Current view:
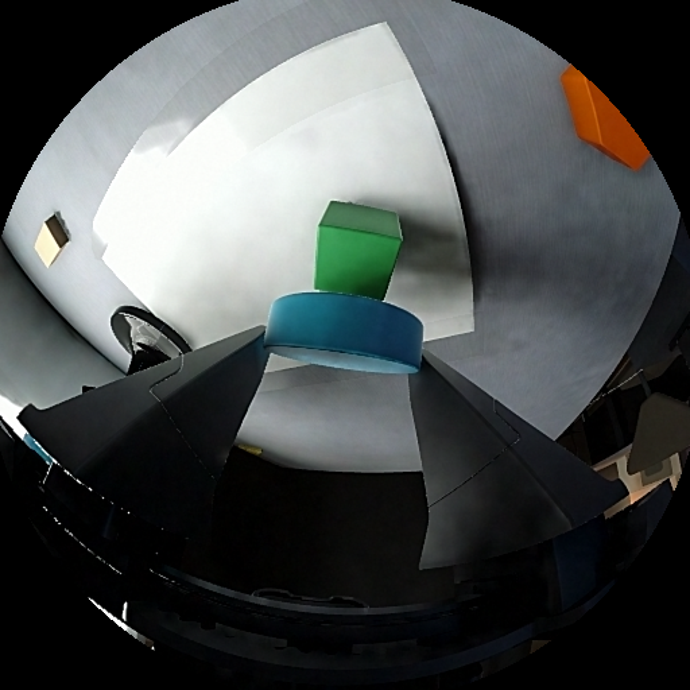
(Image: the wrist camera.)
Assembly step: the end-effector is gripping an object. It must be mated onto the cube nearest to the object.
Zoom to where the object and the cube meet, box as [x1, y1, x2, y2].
[210, 150, 470, 410]
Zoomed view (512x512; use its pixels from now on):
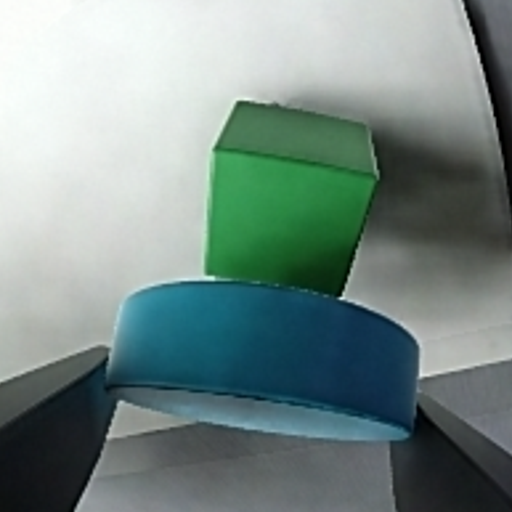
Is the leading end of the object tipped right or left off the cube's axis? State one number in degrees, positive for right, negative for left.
0
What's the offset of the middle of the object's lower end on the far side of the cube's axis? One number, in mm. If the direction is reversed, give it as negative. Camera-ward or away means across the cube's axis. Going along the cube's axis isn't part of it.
14
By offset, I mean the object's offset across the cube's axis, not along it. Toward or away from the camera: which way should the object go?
Toward the camera
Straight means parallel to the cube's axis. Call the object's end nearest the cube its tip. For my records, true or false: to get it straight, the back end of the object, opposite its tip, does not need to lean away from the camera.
True
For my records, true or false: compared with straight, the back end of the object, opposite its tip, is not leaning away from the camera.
False
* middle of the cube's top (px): [283, 230]
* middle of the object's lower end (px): [269, 336]
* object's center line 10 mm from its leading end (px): [260, 393]
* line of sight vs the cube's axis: 33°
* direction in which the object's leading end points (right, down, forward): [0.14, -0.98, 0.16]
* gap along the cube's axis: 12 mm
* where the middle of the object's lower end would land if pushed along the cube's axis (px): [275, 291]
